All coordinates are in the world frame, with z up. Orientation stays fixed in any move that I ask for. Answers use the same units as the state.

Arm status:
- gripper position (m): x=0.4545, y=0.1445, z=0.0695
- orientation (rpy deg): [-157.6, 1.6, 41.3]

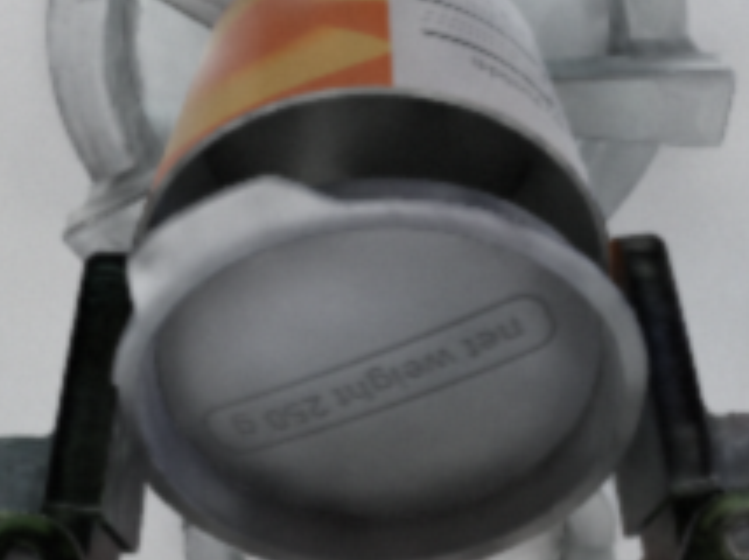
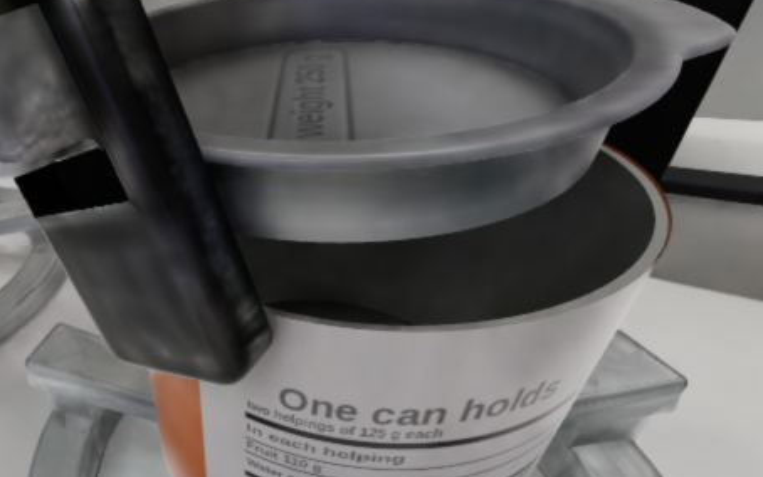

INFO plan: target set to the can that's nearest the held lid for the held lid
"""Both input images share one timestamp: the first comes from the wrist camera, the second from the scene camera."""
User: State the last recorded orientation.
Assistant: [-157.6, 1.6, 41.3]
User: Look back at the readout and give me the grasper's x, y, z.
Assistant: x=0.4545, y=0.1445, z=0.0695
